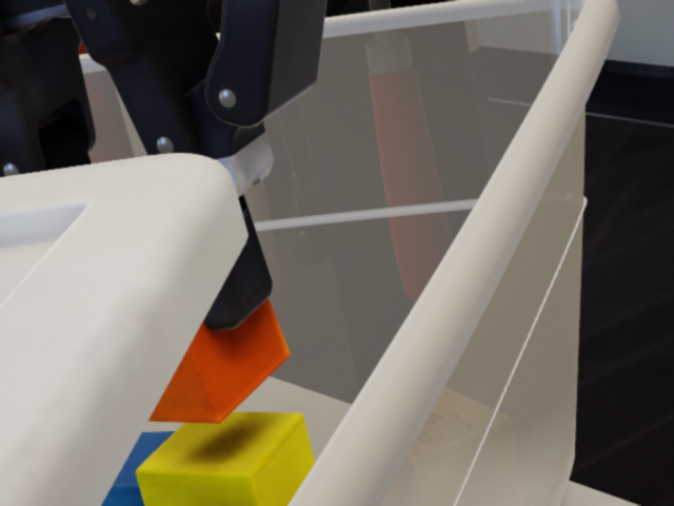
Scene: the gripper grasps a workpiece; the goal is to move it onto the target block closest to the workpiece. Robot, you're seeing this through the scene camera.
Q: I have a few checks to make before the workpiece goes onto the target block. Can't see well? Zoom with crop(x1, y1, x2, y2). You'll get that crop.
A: crop(110, 226, 390, 506)
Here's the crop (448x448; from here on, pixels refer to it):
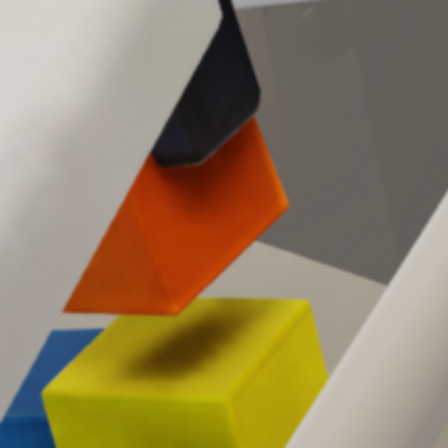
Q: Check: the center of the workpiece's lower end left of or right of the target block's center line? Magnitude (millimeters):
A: Right, 0.3 mm
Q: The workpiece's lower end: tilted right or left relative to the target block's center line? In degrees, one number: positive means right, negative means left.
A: 7
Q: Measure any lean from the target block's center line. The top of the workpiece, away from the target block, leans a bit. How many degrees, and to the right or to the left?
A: 7° to the left
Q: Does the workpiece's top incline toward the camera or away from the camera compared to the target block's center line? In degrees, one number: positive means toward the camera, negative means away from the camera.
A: 1
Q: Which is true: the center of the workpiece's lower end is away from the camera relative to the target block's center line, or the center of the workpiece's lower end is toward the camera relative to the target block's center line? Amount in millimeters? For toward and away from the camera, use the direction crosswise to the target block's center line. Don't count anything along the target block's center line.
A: Away, 0.1 mm
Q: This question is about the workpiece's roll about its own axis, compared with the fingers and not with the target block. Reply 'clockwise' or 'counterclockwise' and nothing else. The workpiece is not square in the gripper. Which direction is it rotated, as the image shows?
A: clockwise
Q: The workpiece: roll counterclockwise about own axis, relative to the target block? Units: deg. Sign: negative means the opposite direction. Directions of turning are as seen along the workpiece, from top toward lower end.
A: -10
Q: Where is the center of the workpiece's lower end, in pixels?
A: (160, 260)
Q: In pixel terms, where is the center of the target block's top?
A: (177, 341)
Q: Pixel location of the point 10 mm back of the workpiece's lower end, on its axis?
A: (137, 200)
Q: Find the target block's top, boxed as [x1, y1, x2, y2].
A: [37, 293, 314, 394]
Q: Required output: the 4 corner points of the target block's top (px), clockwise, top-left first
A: (37, 387), (134, 293), (314, 296), (225, 394)
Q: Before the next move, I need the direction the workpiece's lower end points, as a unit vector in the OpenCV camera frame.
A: [0.31, 0.88, 0.36]
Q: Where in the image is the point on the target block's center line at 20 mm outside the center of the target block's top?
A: (148, 216)
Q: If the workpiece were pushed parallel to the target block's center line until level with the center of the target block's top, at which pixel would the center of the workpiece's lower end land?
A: (179, 340)
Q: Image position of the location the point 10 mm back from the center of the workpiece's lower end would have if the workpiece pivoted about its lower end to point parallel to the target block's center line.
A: (145, 196)
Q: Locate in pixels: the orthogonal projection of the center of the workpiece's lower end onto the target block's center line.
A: (158, 260)
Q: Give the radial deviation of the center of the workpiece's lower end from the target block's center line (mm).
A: 0.3 mm
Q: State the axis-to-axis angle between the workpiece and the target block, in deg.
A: 8 degrees
